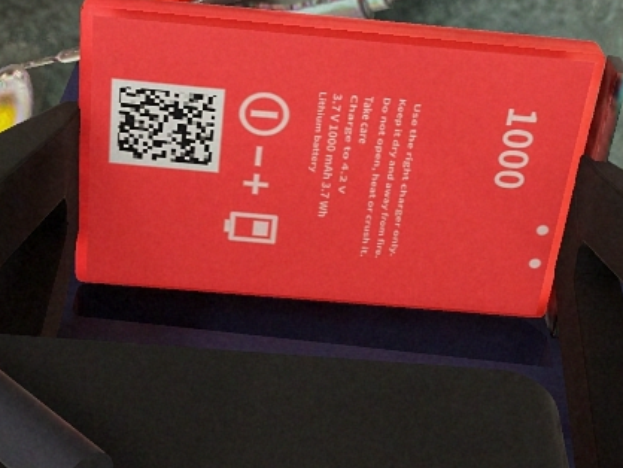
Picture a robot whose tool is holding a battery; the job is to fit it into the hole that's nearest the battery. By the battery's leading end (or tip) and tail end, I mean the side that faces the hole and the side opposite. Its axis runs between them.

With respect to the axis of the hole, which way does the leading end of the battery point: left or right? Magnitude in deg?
Right, 1 degree

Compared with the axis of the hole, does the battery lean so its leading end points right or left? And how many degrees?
Right, 1 degree

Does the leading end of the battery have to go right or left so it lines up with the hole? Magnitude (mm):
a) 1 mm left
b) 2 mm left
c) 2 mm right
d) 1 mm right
a

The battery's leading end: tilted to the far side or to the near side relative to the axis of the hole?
Near side

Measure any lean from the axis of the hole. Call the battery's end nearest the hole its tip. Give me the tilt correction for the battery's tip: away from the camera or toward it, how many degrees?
Away from the camera, 6°

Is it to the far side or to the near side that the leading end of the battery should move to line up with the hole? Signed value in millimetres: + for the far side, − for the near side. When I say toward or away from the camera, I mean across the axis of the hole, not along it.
4

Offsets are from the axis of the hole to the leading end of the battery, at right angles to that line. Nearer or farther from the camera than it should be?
nearer
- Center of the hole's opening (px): (317, 318)
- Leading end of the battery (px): (325, 300)
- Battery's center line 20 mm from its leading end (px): (340, 179)
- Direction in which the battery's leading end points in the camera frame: [-0.14, 0.87, 0.47]
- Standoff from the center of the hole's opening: 7 mm
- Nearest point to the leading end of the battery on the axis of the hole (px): (323, 281)
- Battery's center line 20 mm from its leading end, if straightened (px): (341, 188)
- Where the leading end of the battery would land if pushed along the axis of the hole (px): (319, 338)
